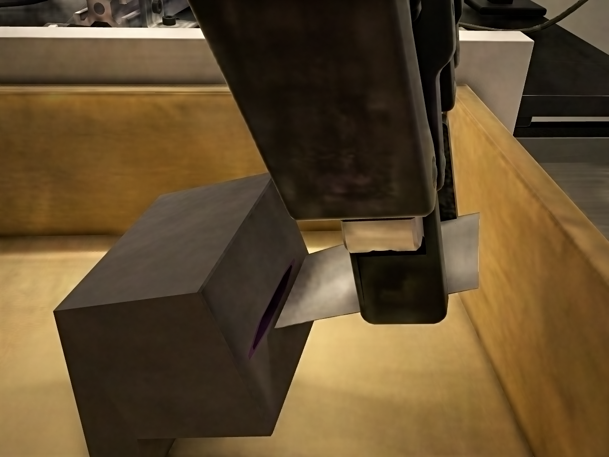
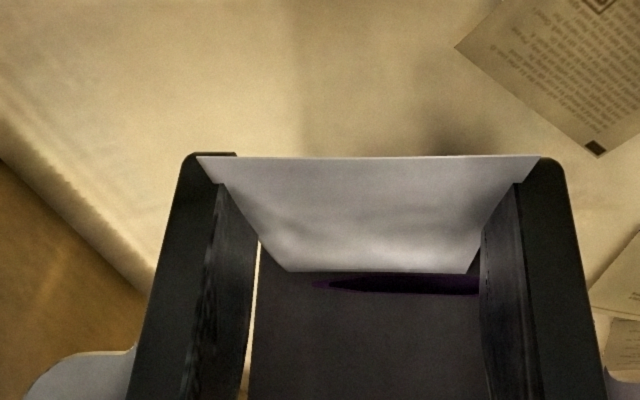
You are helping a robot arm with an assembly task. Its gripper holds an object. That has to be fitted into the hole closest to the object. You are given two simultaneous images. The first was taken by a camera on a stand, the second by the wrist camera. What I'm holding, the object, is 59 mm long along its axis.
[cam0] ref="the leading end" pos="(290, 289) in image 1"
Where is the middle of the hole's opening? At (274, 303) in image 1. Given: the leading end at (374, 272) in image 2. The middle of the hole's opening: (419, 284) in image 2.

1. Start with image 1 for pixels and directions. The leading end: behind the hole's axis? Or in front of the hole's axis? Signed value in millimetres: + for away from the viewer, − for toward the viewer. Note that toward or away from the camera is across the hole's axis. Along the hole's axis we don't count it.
8.9

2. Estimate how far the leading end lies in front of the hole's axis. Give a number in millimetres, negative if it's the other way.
-8.9

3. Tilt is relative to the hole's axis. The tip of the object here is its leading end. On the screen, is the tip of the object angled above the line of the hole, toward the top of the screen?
No

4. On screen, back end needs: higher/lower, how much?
Lower, 6°

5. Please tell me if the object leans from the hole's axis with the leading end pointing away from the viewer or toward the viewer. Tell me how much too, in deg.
1° away

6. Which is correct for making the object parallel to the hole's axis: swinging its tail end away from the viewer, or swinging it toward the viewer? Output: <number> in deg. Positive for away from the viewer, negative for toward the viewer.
1

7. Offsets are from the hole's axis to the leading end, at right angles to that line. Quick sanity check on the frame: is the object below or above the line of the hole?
Above

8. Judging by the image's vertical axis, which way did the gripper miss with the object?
Up

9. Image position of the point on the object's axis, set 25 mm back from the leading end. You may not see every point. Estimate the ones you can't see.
(365, 271)

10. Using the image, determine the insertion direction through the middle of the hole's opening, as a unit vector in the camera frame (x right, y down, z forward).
[-0.91, 0.15, 0.38]

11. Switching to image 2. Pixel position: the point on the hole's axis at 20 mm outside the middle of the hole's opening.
(428, 253)

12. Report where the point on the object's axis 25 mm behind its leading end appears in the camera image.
(369, 240)

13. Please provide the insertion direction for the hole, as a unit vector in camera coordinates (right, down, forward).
[0.09, 0.43, 0.90]

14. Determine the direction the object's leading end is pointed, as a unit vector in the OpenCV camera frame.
[0.13, 0.34, 0.93]

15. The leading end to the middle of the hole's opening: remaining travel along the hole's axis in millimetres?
1.7 mm

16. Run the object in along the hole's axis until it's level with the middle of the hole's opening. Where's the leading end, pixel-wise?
(374, 274)

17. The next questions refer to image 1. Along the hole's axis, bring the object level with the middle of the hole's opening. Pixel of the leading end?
(285, 290)

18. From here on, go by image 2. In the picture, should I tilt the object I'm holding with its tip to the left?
Yes

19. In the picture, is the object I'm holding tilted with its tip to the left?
No
